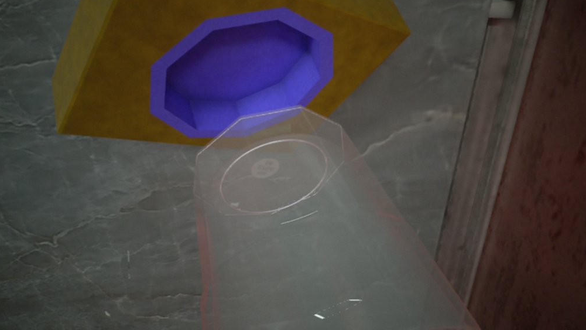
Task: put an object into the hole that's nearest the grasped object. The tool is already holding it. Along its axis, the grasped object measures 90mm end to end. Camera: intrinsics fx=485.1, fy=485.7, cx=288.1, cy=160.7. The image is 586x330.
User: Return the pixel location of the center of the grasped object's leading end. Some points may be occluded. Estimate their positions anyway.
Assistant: (270, 164)

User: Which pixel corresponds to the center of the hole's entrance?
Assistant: (245, 83)

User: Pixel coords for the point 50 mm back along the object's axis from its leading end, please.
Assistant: (308, 272)

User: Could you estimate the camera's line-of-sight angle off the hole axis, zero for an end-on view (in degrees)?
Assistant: 52.8°

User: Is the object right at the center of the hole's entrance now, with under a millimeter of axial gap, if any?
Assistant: no

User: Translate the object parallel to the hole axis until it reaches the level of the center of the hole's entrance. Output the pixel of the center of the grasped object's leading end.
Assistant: (245, 89)

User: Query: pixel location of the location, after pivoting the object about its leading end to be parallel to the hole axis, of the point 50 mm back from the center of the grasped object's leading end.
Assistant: (309, 282)

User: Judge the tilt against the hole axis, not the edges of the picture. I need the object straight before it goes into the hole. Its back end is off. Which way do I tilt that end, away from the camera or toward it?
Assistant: Away from the camera.

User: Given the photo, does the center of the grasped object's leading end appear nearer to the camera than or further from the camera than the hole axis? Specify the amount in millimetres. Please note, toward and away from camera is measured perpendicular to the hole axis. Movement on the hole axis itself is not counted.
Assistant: further, 4 mm

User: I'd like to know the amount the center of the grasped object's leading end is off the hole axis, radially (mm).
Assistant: 4 mm
